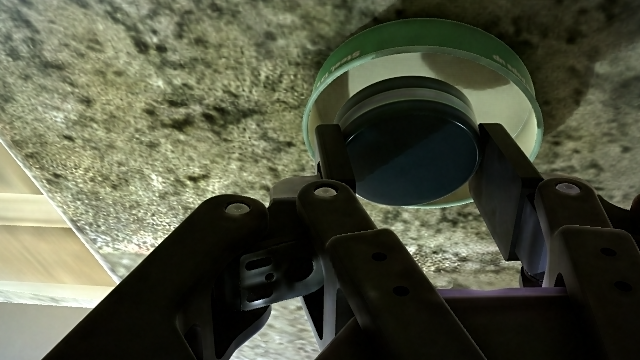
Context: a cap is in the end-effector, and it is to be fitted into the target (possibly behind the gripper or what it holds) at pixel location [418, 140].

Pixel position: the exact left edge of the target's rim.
(307, 135)
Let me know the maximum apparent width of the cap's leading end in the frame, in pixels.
144
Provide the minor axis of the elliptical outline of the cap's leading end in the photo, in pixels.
98
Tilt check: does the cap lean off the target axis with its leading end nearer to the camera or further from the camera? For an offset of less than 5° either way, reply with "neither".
neither
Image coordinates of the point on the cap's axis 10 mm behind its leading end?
(406, 155)
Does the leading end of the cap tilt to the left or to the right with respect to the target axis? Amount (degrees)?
8° left
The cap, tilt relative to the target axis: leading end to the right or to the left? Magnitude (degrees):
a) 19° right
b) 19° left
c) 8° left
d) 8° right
c
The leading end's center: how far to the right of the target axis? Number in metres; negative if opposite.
-0.0047
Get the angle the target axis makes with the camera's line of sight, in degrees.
48
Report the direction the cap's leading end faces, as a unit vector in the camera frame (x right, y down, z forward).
[-0.01, -0.77, 0.64]
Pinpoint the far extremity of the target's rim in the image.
(414, 206)
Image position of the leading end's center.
(403, 128)
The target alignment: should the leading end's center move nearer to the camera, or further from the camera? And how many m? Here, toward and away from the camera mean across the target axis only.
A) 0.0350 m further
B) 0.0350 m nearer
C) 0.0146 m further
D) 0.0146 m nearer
C
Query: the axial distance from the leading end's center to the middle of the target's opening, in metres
0.0086
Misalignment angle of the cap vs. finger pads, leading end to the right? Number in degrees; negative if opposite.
2
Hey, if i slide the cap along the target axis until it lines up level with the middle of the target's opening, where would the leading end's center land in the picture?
(404, 107)
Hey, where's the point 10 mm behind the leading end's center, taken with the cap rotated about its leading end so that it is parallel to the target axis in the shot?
(401, 155)
